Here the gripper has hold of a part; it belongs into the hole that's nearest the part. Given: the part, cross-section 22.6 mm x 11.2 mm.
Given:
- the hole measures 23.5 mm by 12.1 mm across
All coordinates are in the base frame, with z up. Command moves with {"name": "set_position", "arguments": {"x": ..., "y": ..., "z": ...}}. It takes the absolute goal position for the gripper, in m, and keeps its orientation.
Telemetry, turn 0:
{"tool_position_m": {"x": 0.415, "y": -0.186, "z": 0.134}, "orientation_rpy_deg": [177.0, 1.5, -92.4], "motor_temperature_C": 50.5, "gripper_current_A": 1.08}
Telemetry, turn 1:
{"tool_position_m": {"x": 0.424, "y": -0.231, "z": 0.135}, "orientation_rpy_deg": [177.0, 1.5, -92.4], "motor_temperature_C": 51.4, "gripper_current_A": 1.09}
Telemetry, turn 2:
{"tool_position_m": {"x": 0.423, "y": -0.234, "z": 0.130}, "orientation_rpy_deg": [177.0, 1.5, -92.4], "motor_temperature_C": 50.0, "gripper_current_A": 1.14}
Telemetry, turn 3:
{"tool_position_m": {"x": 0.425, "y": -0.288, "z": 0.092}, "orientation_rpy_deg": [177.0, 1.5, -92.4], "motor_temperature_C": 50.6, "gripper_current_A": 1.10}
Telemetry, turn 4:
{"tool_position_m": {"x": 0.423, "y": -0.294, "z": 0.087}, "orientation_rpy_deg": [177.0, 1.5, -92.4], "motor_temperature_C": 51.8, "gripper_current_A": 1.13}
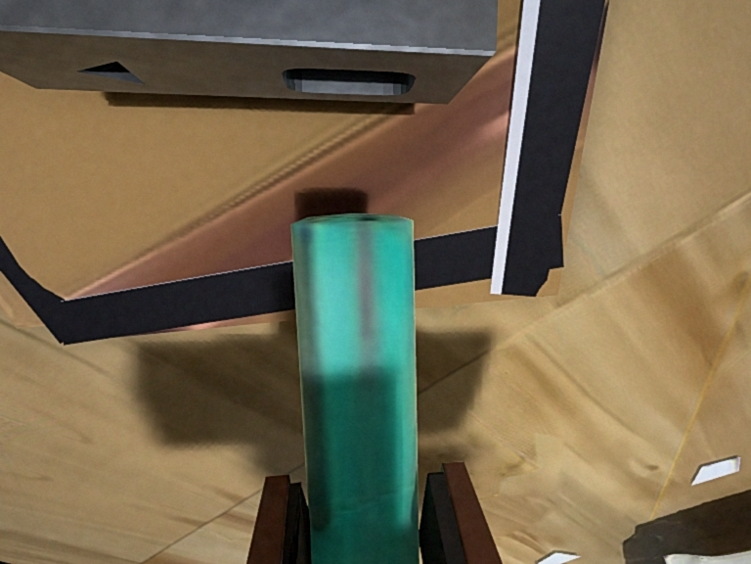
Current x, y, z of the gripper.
{"x": 0.423, "y": -0.294, "z": 0.087}
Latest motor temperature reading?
51.8 C
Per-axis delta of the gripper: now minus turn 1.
{"x": -0.001, "y": -0.063, "z": -0.048}
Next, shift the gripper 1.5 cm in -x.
{"name": "set_position", "arguments": {"x": 0.408, "y": -0.294, "z": 0.087}}
